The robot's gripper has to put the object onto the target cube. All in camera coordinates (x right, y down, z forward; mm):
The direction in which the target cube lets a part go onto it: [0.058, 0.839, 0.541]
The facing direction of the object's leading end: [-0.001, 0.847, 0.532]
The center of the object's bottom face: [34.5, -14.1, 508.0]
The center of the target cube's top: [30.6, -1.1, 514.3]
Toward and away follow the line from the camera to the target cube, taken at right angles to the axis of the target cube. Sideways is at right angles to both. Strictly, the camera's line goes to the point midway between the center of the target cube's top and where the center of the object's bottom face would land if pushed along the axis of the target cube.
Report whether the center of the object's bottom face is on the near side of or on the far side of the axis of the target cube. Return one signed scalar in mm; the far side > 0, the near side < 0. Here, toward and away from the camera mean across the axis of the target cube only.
2.0
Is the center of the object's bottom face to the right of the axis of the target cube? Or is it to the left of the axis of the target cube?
right
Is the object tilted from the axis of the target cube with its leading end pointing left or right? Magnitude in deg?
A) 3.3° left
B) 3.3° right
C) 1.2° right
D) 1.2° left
A
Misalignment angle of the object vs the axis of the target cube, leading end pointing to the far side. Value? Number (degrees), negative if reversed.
-0.8
